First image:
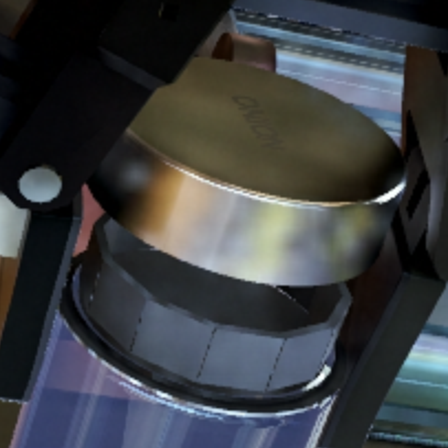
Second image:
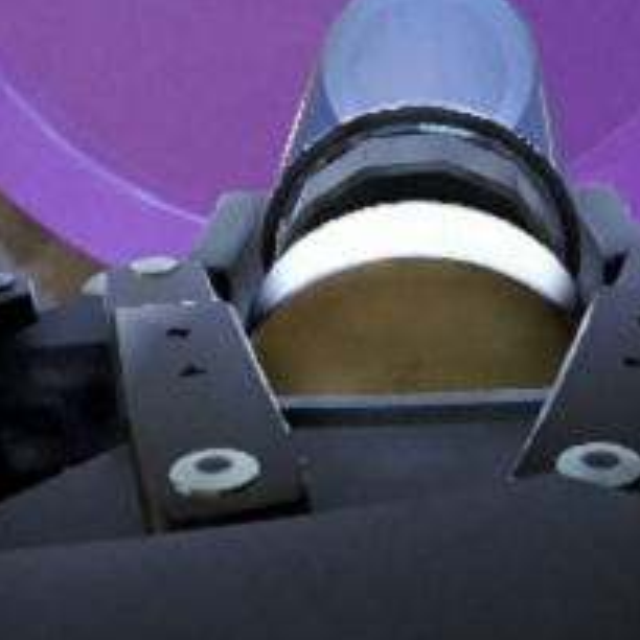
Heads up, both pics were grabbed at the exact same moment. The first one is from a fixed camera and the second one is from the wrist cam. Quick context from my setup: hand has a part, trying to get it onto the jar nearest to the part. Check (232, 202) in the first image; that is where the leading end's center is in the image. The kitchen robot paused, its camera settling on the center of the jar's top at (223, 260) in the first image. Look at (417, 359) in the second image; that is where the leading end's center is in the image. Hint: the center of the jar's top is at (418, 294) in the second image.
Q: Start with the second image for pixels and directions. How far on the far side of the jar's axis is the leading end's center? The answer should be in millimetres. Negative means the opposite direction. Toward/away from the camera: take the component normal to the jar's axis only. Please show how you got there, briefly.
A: The second image: leading end at (417, 359), jar at (418, 294)
The first image: leading end at (232, 202), jar at (223, 260)
Let g be the gap along the axis, d the offset away from the second image's camera, and s the offset to the right in the second image
s ≈ 0.2 mm
In the second image it looks 8.0 mm out along the axis: 0.5 g + 0.87 d = 8.0
In the first image it looks 8.2 mm out along the axis: 0.89 g + 0.45 d - 0.1 s = 8.2
Solving: g = 6.5 mm, d = 5.5 mm
=> 5.5
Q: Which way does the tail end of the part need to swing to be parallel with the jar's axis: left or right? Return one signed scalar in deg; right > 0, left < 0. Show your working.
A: Leading end at (417, 359)
10 mm back along its center line: (417, 405)
If it were straight, that would be at (415, 405)
The difference has a component of 1.3 px right
At about 8.59 px/mm, that's 1.3 / 8.59 = 0.2 mm
Its tail end leans asin(0.2 / 10) = 1° that way, so its leading end points left
=> -1
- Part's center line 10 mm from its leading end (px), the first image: (252, 140)
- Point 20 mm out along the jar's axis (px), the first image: (266, 136)
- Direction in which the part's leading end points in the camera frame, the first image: [-0.24, 0.83, 0.50]
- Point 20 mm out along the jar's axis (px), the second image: (414, 382)
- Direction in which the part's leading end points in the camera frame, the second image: [0.06, -0.33, 0.94]
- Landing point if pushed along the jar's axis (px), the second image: (419, 332)
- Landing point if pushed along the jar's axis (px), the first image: (219, 241)
